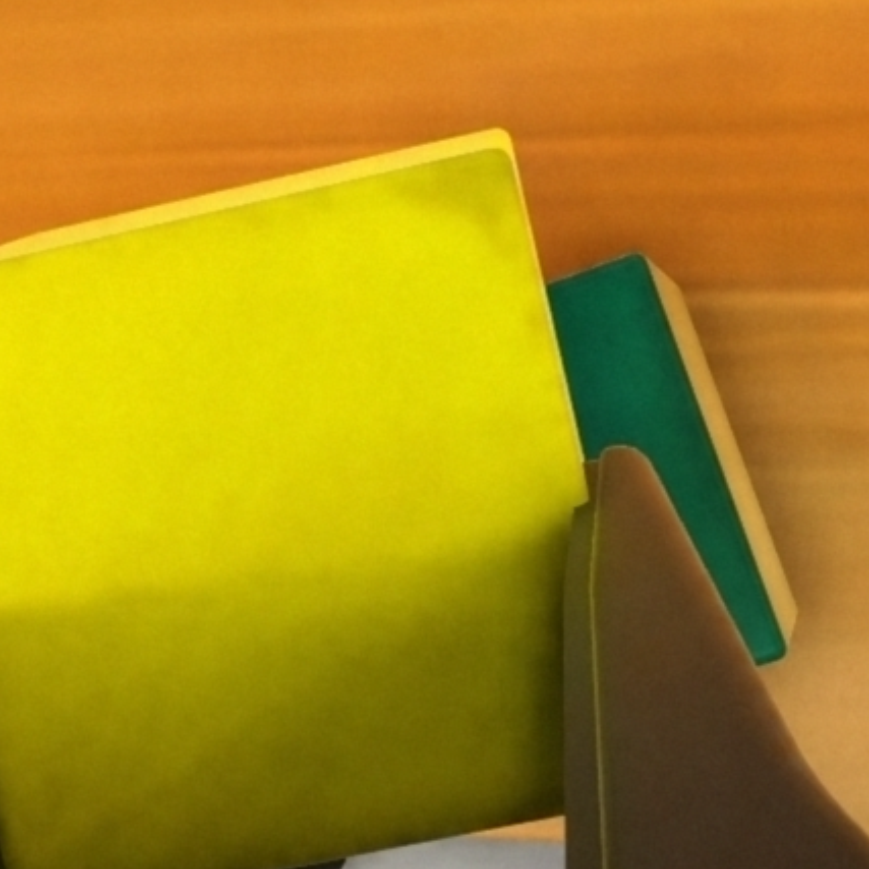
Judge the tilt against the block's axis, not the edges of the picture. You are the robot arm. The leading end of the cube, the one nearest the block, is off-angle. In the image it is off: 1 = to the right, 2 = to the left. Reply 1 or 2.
2
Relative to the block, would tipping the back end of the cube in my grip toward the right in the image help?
No
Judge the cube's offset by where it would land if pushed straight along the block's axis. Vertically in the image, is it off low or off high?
High
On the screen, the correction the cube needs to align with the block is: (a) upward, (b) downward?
(b) downward
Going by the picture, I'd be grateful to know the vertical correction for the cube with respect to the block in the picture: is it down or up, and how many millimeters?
Down, 6.3 mm
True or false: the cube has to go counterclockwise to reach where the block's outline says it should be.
True.
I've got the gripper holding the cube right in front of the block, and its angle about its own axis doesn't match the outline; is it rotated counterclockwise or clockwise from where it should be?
It's rotated 7° clockwise from where it should be.
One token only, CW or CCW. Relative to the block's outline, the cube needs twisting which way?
CCW
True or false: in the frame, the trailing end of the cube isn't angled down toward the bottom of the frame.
False
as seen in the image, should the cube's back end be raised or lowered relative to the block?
it should be raised.
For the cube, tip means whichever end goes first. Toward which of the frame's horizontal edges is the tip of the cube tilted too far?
Toward the top edge
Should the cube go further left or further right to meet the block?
right
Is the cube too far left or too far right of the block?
left
